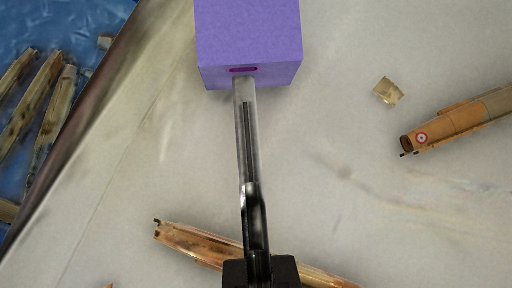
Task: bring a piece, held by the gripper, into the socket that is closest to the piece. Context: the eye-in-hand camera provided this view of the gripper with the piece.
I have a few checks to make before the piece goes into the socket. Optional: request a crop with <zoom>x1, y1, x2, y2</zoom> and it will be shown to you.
<zoom>210, 30, 330, 150</zoom>
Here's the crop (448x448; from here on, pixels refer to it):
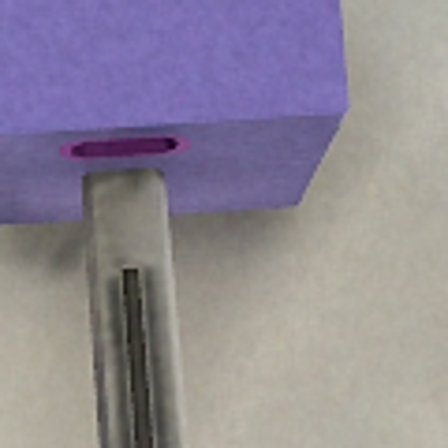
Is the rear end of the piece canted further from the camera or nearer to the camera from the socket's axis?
Nearer
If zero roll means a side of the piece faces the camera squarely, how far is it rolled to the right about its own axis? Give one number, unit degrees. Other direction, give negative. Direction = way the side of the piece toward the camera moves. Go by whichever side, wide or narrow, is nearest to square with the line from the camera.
2
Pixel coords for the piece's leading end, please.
(122, 180)
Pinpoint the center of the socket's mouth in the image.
(124, 147)
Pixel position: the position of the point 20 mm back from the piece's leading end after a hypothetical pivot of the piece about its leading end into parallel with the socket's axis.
(134, 345)
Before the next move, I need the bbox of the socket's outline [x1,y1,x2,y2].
[71, 137, 178, 157]
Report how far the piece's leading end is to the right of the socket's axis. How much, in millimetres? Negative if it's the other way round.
-1
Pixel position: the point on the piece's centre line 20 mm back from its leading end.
(134, 331)
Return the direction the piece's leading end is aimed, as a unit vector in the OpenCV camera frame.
[-0.08, -0.93, 0.36]
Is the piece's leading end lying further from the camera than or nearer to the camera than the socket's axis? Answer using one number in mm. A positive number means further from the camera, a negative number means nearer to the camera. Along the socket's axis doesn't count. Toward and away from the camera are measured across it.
-2
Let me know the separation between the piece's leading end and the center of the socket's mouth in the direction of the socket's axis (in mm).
4
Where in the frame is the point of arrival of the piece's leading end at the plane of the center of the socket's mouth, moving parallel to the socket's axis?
(120, 143)
